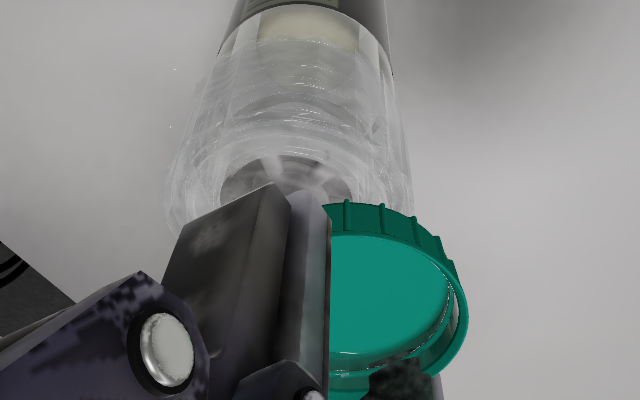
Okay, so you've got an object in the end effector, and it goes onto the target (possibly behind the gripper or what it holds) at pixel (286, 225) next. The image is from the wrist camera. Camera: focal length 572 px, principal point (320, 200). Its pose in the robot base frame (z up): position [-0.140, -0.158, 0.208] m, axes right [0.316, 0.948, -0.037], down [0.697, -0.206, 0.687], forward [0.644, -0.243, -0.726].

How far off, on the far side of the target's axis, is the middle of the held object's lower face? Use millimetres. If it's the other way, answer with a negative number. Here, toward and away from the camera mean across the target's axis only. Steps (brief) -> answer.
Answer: Leading end at (347, 282), target at (286, 225)
Gap along the axis ≈ 4.8 mm
Pushed straight on, it lands at (347, 262)
Its miss has a component of 33.5 px away from the camera
Scale that way ≈ 3.54 px/mm
Offset = 33.5 / 3.54 = 9.5 mm
=> 9.5
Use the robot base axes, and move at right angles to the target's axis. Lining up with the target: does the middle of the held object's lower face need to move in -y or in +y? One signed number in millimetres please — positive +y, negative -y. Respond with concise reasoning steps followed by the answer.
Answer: Move right ≈ -11.9 mm, along [0.35, 0.94, 0.00]
Move away from the camera ≈ -9.5 mm, along [0.94, -0.35, 0.00]
y: -11.9 × 0.94 + -9.5 × -0.35 = -7.9 mm
=> -7.9
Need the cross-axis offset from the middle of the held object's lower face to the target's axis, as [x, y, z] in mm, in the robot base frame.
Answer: [-13.0, -7.8, 0.0]
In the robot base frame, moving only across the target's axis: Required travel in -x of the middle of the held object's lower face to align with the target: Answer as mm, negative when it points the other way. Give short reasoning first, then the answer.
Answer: Move right ≈ -11.9 mm, along [0.35, 0.94, 0.00]
Move away from the camera ≈ -9.5 mm, along [0.94, -0.35, 0.00]
x: -11.9 × 0.35 + -9.5 × 0.94 = -13.1 mm
=> 13.1
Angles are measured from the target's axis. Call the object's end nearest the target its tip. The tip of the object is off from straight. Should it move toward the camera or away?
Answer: toward
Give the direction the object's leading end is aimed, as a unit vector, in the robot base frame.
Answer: [0.17, -0.06, -0.98]
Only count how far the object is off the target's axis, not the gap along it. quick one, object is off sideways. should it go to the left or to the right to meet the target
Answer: to the left
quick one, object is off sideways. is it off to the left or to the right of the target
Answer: to the right
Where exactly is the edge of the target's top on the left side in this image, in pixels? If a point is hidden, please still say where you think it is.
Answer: (184, 220)
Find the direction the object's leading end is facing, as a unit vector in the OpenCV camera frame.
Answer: [0.03, -0.55, 0.84]
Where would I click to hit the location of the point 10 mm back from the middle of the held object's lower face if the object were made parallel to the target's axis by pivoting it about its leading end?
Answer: (347, 327)
